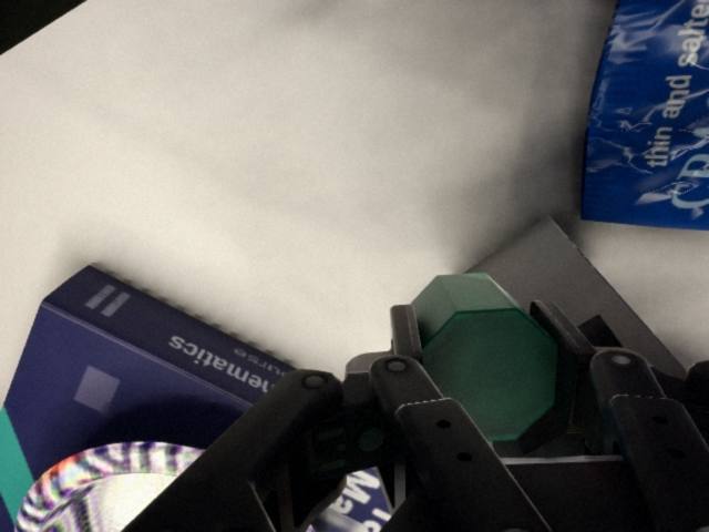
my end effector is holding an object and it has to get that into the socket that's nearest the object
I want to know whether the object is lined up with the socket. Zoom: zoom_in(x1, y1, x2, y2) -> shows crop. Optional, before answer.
zoom_in(279, 102, 709, 532)
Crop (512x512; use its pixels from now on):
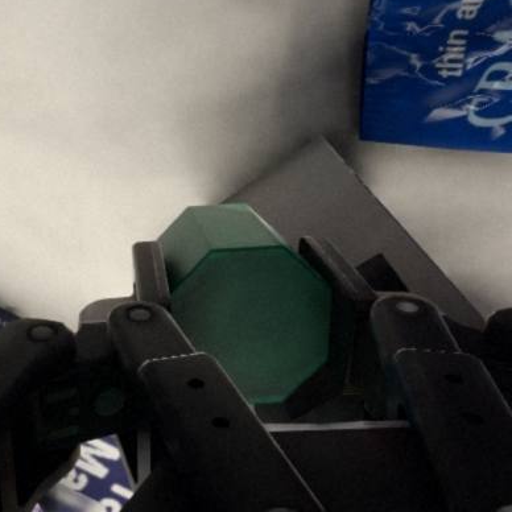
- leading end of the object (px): [284, 341]
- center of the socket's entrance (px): [339, 329]
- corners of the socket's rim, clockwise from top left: [260, 324], [381, 251], [446, 337], [291, 421]
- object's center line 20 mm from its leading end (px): [226, 291]
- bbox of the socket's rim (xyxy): [260, 251, 446, 421]
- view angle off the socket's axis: 54°
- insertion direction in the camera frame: [0.63, 0.74, 0.25]
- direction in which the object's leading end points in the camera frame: [0.75, 0.64, 0.14]
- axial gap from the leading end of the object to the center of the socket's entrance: 9.4 mm
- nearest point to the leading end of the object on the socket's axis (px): [320, 304]
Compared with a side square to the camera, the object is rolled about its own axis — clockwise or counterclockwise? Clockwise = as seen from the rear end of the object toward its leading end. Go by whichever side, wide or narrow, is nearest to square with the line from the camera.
clockwise
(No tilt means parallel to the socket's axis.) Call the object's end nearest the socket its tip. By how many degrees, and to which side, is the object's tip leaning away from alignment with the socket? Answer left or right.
10 degrees, right
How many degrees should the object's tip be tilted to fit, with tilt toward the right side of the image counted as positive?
-10°
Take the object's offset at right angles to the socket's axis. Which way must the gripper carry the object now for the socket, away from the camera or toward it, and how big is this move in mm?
Away from the camera, 3.7 mm.
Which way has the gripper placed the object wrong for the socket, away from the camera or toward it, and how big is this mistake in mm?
Toward the camera, 3.7 mm.
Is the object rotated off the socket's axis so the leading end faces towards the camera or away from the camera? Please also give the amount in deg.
5° towards
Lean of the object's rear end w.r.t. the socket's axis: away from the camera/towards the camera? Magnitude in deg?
5° away
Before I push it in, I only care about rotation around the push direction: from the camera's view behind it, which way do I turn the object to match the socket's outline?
Clockwise
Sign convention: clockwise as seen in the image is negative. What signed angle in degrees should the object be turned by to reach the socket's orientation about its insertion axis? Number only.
-8
